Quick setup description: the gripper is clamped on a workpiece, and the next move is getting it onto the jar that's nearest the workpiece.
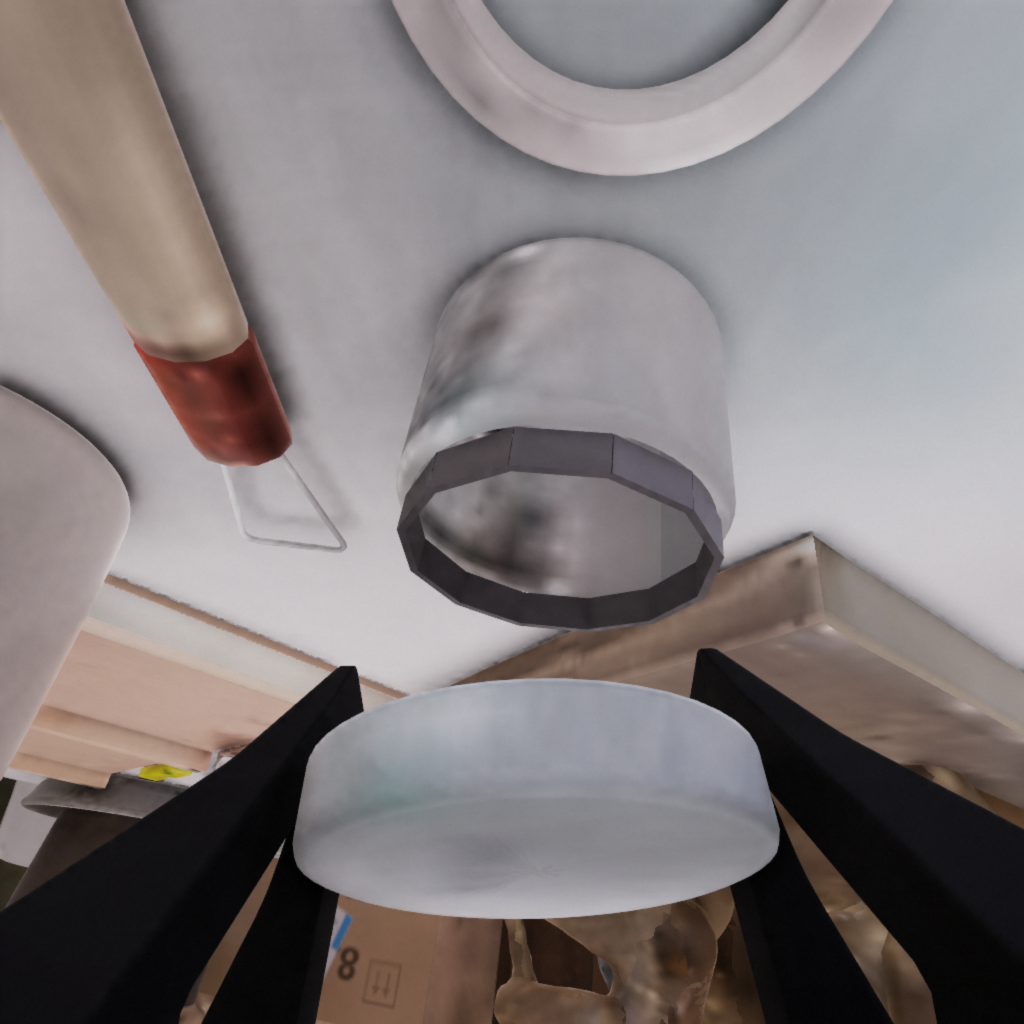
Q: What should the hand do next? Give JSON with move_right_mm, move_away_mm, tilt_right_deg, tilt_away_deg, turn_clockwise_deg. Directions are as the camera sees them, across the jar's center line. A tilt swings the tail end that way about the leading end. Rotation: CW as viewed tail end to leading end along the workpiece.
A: {"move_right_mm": 0.1, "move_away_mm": 0.7, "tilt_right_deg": -8, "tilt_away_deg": 8, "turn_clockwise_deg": 0}
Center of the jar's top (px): [555, 564]
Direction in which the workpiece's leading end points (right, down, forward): [-0.02, -0.74, 0.68]
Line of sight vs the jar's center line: 60°

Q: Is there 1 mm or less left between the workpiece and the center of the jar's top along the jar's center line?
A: No
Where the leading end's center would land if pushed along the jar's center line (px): [554, 562]
